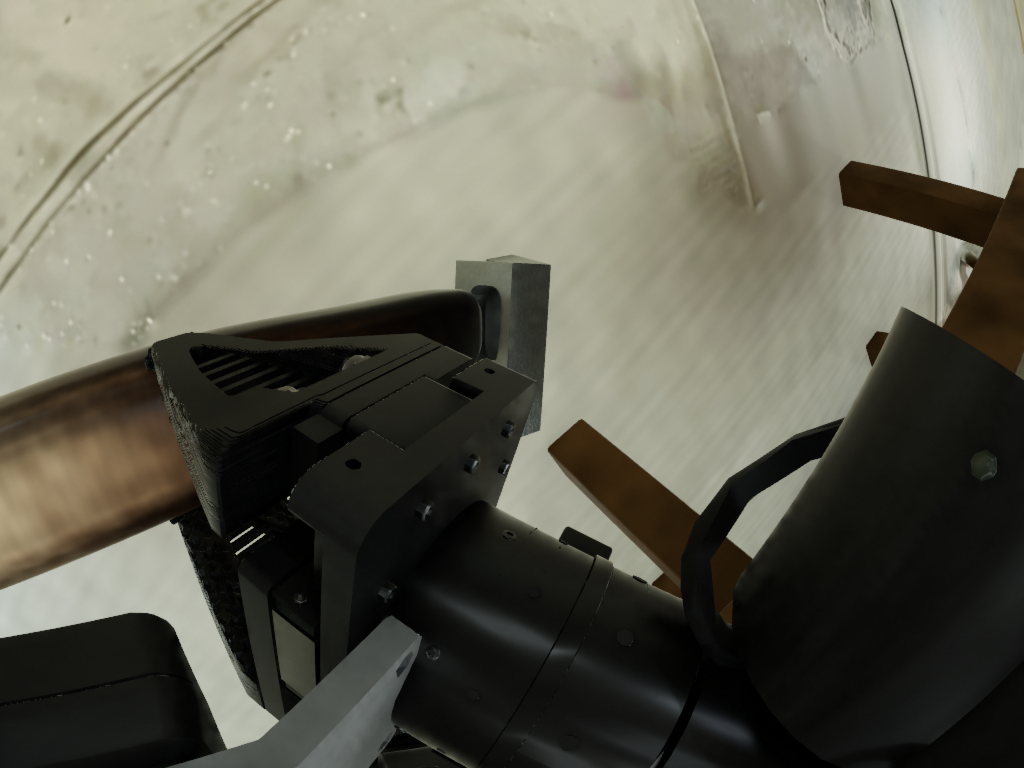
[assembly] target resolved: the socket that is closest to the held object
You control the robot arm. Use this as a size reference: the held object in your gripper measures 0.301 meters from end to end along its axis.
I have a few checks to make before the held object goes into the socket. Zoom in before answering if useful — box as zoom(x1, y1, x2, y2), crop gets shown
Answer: zoom(410, 250, 540, 380)
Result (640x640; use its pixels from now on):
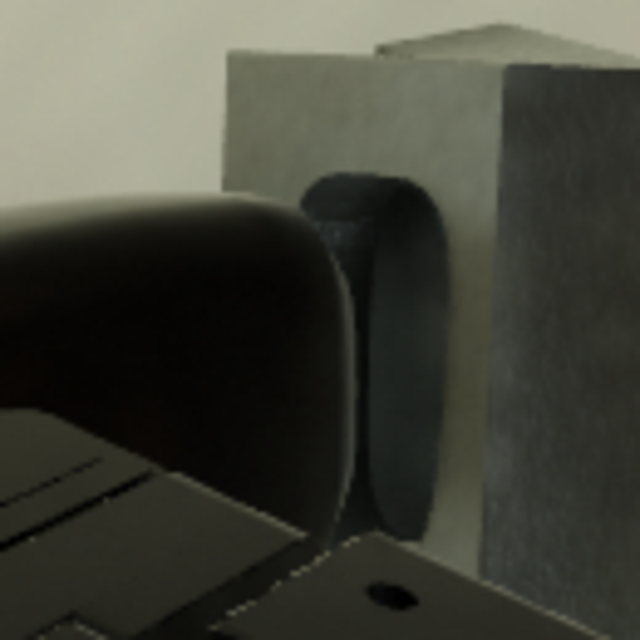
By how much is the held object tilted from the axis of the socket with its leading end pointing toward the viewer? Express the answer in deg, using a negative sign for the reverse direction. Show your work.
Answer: Leading end at (301, 374)
20 mm back along its center line: (174, 415)
If it were straight, that would be at (152, 388)
The difference has a component of 16.9 px toward the viewer
At about 6.74 px/mm, that's 16.9 / 6.74 = 2.5 mm
Its tail end leans asin(2.5 / 20) = 7° that way, so its leading end points away from the viewer
Answer: -7
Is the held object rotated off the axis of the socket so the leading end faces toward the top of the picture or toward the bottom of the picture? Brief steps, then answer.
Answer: Leading end at (301, 374)
20 mm back along its center line: (174, 415)
If it were straight, that would be at (152, 388)
The difference has a component of 28.2 px toward the bottom of the picture
At about 10.4 px/mm, that's 28.2 / 10.4 = 2.7 mm
Its tail end leans asin(2.7 / 20) = 8° that way, so its leading end points toward the top of the picture
Answer: Up
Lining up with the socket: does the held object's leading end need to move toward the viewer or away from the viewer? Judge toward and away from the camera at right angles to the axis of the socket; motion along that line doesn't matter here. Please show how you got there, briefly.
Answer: Leading end at (301, 374), socket at (359, 370)
Gap along the axis ≈ 10.5 mm
Pushed straight in, it lands at (374, 368)
Its miss has a component of 15.0 px toward the viewer
Scale that way ≈ 6.74 px/mm
Offset = 15.0 / 6.74 = 2.2 mm
Answer: Away
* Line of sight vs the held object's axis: 40°
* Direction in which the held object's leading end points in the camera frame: [0.55, -0.28, 0.79]
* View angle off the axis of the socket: 45°
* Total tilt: 11°
